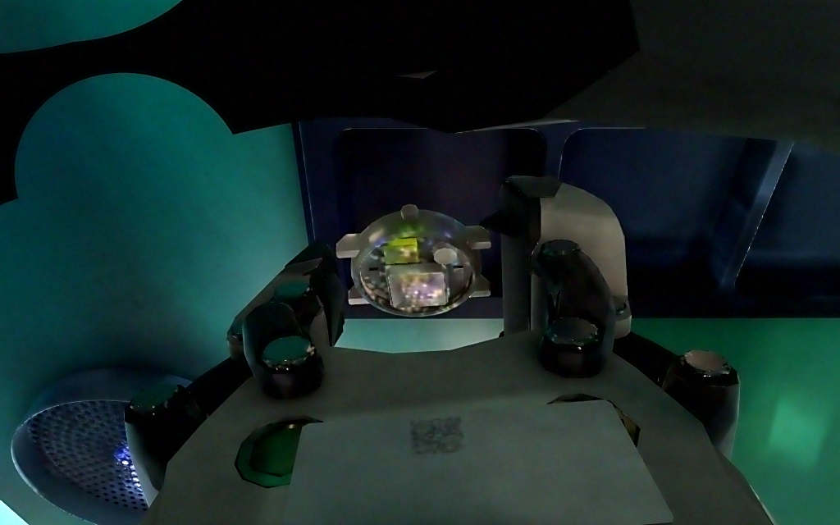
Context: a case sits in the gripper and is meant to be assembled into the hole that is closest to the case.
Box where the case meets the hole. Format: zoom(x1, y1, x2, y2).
zoom(80, 0, 550, 470)
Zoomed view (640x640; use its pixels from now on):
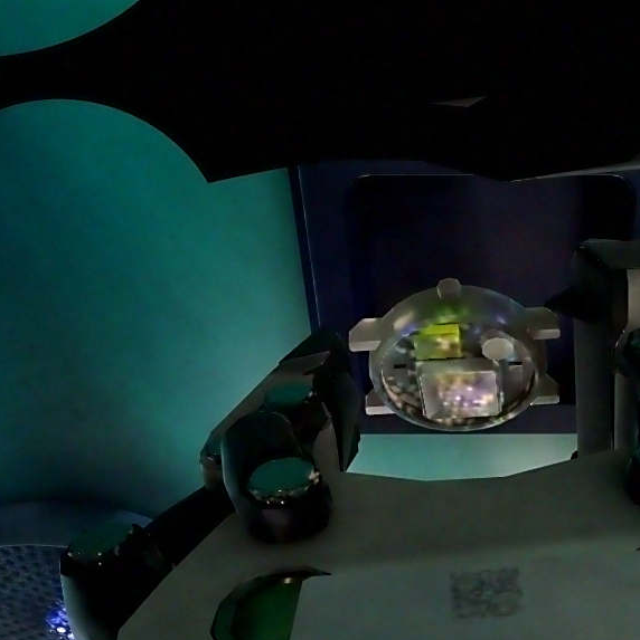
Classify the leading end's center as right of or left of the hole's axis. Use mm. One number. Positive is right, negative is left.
-7
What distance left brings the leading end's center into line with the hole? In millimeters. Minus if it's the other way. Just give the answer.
-7
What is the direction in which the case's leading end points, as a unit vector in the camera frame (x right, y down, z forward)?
[-0.01, -0.72, 0.69]
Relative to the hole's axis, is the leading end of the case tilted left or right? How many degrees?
0°
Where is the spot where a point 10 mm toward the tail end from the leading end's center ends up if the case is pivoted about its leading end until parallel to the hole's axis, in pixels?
(457, 373)
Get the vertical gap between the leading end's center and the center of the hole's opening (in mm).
17 mm
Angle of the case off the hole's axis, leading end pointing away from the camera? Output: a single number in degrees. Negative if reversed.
-8
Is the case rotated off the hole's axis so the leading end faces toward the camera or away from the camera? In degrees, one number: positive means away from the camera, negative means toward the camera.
-8
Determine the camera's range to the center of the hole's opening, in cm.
18.7 cm
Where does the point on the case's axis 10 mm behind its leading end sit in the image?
(458, 379)
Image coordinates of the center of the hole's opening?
(487, 301)
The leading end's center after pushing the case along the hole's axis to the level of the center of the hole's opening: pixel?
(458, 300)
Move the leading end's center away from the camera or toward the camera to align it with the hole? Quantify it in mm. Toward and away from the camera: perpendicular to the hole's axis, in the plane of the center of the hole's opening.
0 mm
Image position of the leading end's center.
(457, 344)
